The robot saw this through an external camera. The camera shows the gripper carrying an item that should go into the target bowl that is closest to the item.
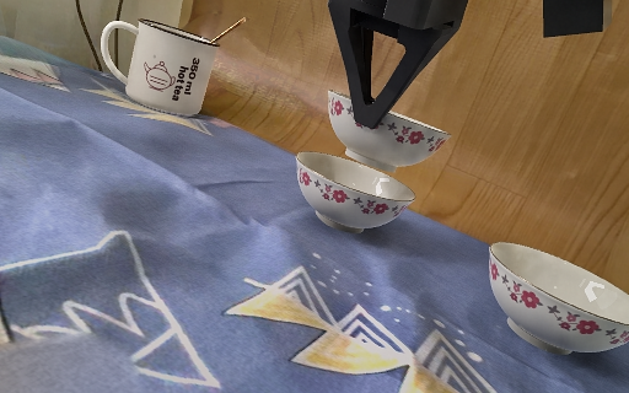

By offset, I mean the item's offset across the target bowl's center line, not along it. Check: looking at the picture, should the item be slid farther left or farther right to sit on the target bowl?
Farther left

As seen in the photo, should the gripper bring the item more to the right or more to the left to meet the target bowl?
It should bring it more to the left.

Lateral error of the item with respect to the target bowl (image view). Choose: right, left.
Right

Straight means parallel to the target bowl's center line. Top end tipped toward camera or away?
away
